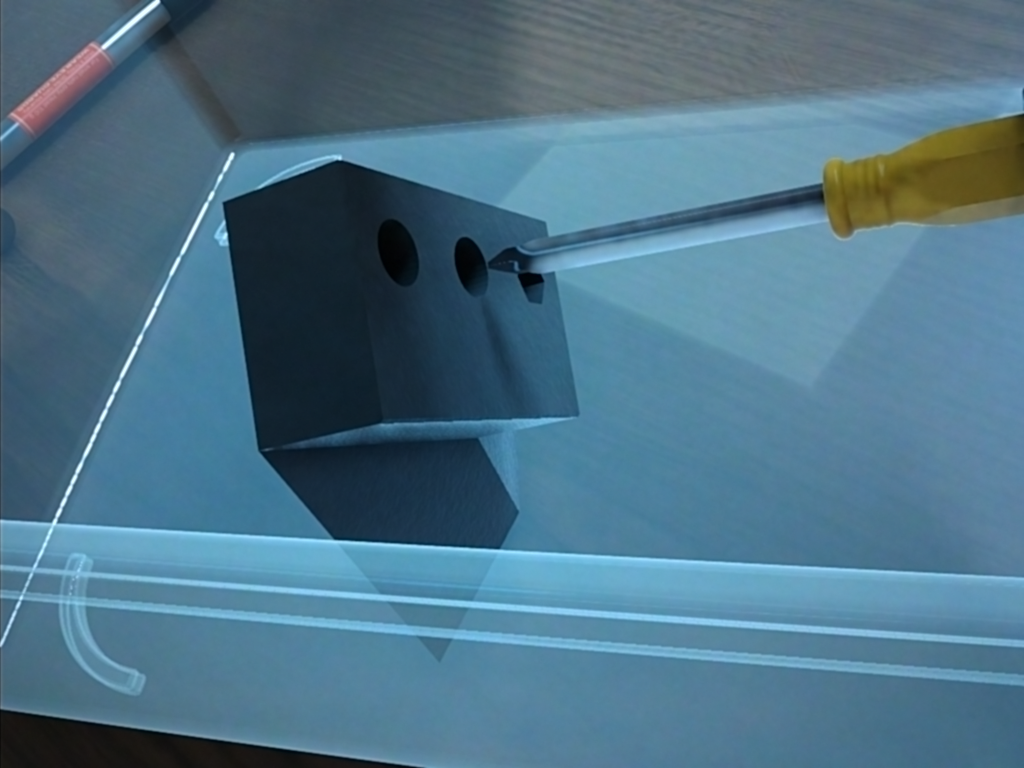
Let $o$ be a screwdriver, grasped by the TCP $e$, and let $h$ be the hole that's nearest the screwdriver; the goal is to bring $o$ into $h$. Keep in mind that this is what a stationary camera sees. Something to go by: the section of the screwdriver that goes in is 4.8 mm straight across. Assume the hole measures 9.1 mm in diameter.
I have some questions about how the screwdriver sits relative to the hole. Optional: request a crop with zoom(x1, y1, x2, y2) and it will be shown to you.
zoom(350, 70, 690, 410)
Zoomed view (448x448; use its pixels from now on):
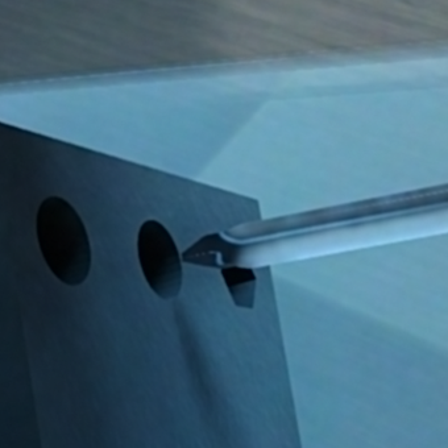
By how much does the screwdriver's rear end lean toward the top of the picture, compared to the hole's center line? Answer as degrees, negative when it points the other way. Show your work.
Leading end at (183, 258)
20 mm back along its center line: (354, 225)
If it were straight, that would be at (348, 210)
The difference has a component of 16.2 px toward the bottom of the picture
At about 9.74 px/mm, that's 16.2 / 9.74 = 1.7 mm
Its rear end leans asin(1.7 / 20) = 5° that way, so its leading end points toward the top of the picture
So: -5
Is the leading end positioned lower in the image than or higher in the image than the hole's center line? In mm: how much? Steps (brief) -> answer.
Leading end at (183, 258), hole at (160, 260)
Gap along the axis ≈ 3.0 mm
Pushed straight in, it lands at (160, 264)
Its miss has a component of 4.4 px toward the bottom of the picture
Scale that way ≈ 9.12 px/mm
Offset = 4.4 / 9.12 = 0.5 mm
So: lower, 0.5 mm
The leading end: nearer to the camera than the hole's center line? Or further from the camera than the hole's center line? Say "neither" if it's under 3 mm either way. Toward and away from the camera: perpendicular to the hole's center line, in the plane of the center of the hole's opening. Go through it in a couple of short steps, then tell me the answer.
Leading end at (183, 258), hole at (160, 260)
Gap along the axis ≈ 3.0 mm
Pushed straight in, it lands at (160, 264)
Its miss has a component of 1.5 px nearer to the camera
Scale that way ≈ 4.35 px/mm
Offset = 1.5 / 4.35 = 0.3 mm
So: neither
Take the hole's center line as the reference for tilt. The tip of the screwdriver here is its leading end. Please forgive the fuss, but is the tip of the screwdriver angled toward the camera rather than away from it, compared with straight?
Yes
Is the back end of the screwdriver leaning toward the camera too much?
No
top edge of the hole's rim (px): (148, 219)
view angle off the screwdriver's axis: 65 degrees
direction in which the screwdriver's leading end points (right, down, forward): [-0.90, 0.13, 0.42]
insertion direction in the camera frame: [-0.86, 0.20, 0.47]
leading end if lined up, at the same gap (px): (183, 253)
